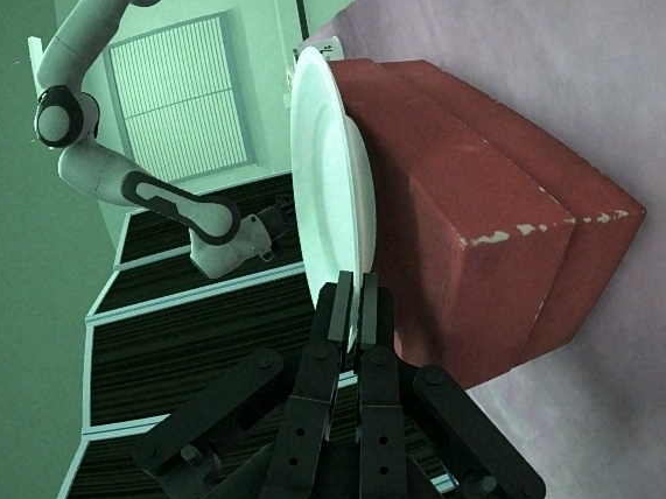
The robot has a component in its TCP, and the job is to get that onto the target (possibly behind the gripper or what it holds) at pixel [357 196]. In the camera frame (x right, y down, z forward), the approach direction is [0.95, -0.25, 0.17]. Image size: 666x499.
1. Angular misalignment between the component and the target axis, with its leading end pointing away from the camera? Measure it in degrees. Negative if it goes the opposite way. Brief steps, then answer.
If it were straight, the component would be seen about 78° from end-on
It's seen about 76° from end-on
Its tail end leans 78 - 76 = 2° toward the camera, so its leading end points away from the camera
Answer: 2

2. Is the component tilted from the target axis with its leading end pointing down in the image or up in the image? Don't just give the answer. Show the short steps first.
Leading end at x=348, y=198
20 mm back along its center line: x=315, y=202
If it were straight, that would be at x=315, y=206
The difference has a component of 3.9 px up in the image
At about 1.71 px/mm, that's 3.9 / 1.71 = 2.3 mm
Its tail end leans asin(2.3 / 20) = 7° that way, so its leading end points down in the image
Answer: down

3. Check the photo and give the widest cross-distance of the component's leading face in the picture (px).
168 px

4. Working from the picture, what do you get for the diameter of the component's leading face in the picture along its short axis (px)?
44 px

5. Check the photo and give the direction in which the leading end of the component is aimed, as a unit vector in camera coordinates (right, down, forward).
[0.96, -0.14, 0.23]

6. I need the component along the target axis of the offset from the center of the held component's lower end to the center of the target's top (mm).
9.3 mm

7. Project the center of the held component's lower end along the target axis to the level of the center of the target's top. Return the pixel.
x=363, y=195
